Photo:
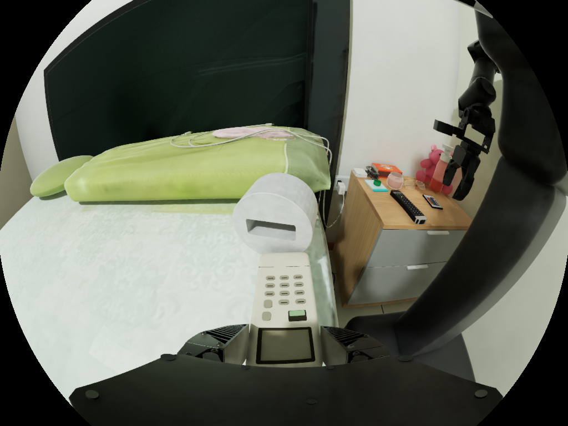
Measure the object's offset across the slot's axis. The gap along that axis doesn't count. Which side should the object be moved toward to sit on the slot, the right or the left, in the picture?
left
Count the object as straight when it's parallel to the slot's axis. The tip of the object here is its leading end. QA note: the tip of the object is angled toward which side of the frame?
Left
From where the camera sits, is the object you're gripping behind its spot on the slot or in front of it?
Behind
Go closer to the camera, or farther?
Closer.
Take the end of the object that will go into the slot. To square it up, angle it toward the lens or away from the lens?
Toward the lens
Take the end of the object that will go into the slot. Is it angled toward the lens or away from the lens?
Away from the lens
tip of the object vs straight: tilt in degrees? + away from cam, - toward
+12°
